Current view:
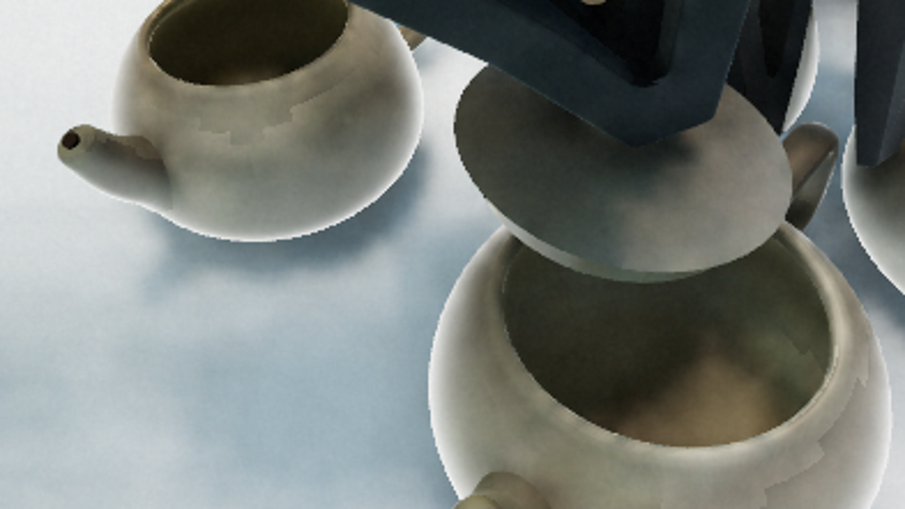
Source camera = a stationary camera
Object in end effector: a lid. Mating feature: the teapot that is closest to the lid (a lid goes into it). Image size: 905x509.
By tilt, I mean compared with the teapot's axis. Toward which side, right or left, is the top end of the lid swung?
right

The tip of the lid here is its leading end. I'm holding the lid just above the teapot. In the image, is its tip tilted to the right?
No

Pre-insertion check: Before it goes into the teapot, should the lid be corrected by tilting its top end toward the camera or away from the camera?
Its top end should be tilted 3° toward the camera.

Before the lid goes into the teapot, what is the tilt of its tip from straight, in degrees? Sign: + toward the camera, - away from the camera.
+3°

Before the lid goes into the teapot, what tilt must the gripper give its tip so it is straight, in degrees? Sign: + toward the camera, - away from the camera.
-3°

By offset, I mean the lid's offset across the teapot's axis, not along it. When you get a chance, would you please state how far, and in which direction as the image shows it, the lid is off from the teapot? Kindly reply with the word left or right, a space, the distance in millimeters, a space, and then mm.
left 11 mm

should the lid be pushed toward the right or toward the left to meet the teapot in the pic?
toward the right

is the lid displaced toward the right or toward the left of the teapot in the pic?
toward the left

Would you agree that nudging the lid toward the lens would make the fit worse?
No
